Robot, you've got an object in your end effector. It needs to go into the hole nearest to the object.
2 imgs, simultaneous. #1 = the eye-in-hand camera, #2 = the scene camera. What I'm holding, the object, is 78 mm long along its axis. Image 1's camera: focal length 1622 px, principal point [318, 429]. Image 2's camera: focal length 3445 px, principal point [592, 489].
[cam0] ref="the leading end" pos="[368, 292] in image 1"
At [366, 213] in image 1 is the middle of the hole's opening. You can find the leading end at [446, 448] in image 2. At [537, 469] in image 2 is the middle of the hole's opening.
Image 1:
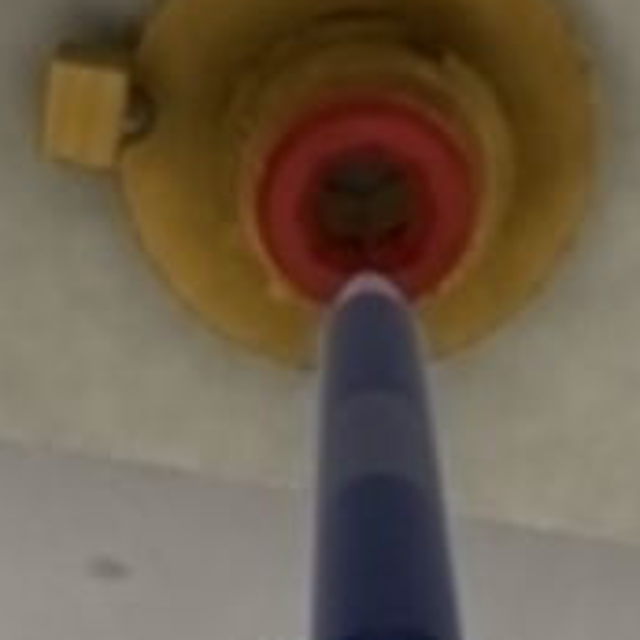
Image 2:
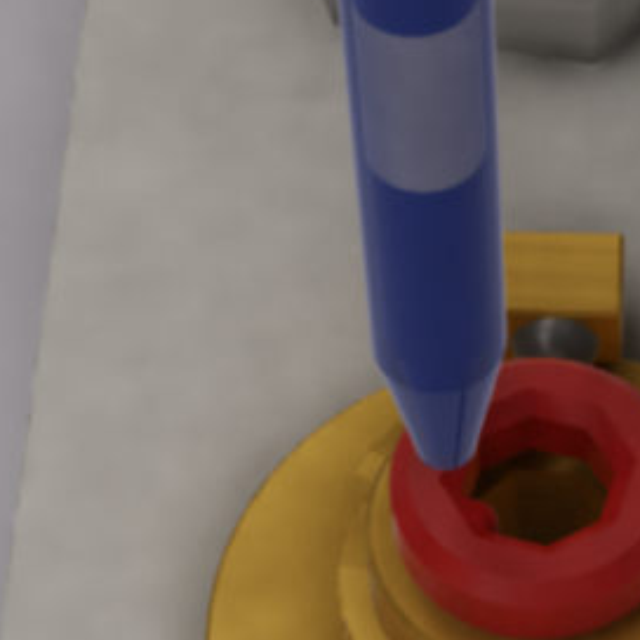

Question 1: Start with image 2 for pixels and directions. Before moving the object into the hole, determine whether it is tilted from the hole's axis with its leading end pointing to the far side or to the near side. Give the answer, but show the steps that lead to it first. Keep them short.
Leading end at [446, 448]
30 mm back along its center line: [423, 118]
If it were straight, that would be at [425, 130]
The difference has a component of 12.3 px to the far side
At about 15.2 px/mm, that's 12.3 / 15.2 = 0.8 mm
Its tail end leans asin(0.8 / 30) = 2° that way, so its leading end points to the near side
=> Near side

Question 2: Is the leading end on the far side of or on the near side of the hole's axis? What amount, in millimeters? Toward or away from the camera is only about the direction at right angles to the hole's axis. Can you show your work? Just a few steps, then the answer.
Image 2: leading end at [446, 448], hole at [537, 469]
Image 1: leading end at [368, 292], hole at [366, 213]
Let g be the gap along the axis, d the offset away from image 2's camera, and s the offset to the right in image 2
s ≈ -5.4 mm
In image 2 it looks 1.4 mm out along the axis: 0.54 g + 0.84 d + 0.02 s = 1.4
In image 1 it looks -0.8 mm across the axis (right is positive): -0.96 d + 0.27 s = -0.8
Solving: g = 3.9 mm, d = -0.7 mm
=> Near side, 0.7 mm
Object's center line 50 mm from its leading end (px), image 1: [385, 613]
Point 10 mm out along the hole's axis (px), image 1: [372, 251]
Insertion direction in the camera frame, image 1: [-0.02, -0.41, 0.91]
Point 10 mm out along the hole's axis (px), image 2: [535, 375]
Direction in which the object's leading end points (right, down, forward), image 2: [0.00, 0.56, 0.83]
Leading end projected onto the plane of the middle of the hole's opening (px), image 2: [448, 482]
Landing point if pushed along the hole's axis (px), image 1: [366, 277]
